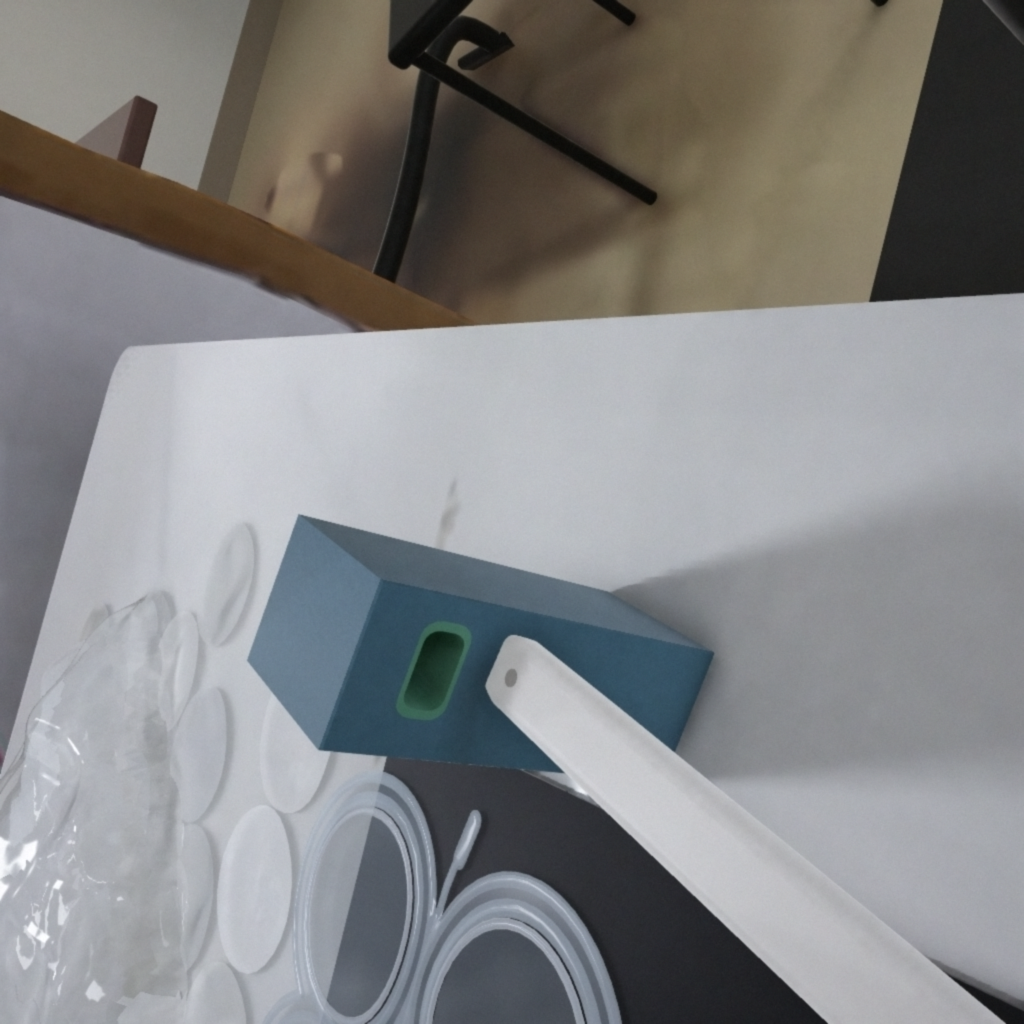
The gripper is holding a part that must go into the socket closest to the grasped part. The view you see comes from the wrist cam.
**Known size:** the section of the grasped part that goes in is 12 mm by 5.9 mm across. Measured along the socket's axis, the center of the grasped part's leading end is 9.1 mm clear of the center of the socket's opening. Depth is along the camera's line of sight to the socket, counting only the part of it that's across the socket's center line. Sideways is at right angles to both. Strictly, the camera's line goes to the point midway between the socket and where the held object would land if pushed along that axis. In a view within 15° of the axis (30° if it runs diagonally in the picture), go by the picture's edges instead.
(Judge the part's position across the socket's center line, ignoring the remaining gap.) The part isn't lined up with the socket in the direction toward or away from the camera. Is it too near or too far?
Too far

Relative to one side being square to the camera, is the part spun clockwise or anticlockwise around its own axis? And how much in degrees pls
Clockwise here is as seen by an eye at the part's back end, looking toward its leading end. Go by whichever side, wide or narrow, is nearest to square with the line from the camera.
Anticlockwise, 22°

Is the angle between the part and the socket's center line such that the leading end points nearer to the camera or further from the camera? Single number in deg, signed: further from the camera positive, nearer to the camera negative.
1

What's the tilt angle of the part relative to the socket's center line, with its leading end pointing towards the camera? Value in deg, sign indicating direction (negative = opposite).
-1

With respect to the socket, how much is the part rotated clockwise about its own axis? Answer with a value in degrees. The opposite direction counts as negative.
2
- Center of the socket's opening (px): (434, 671)
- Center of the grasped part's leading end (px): (503, 661)
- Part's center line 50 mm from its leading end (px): (700, 834)
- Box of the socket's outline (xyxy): [403, 631, 464, 710]
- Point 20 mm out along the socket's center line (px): (495, 724)
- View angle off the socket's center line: 39°
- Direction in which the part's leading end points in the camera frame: [-0.50, -0.31, 0.81]
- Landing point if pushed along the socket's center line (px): (475, 640)
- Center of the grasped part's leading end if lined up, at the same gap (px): (460, 694)
